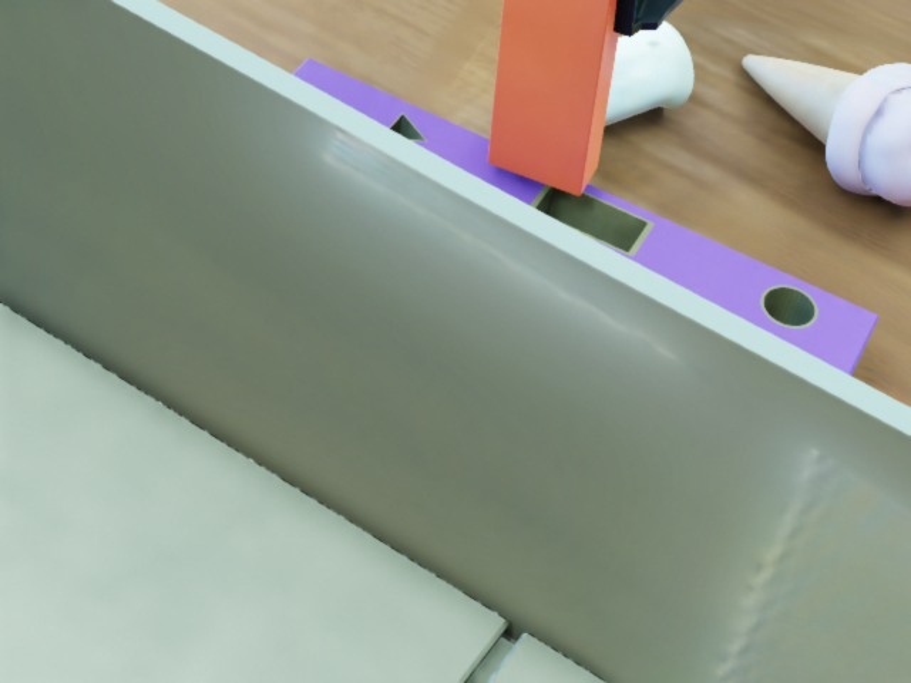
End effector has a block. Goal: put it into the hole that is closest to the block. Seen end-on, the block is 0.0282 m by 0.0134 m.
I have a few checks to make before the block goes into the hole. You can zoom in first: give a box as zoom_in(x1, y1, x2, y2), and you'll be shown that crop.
zoom_in(320, 0, 690, 370)
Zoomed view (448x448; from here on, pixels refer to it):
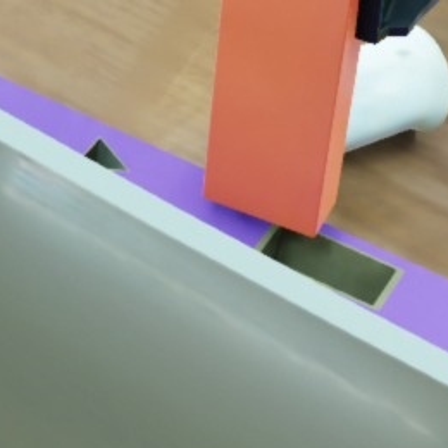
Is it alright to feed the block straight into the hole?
No. Swing the block's top 4° to the right and 3° away from the viewer, pivoting on its bottom. Roll it 3° clockwise, as seen from its top. Shift the block 17 mm to the right and 11 mm toward the viewer. Then push it straight in.
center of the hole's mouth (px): (328, 261)
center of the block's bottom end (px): (268, 200)
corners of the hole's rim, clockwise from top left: (284, 218), (397, 269), (372, 306), (258, 253)
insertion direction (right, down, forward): [-0.14, 0.66, 0.74]
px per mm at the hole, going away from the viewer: 3.0
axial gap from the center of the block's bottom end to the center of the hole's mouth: 4 mm
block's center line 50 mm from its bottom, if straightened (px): (309, 29)
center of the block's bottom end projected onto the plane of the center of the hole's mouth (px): (265, 213)
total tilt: 5°
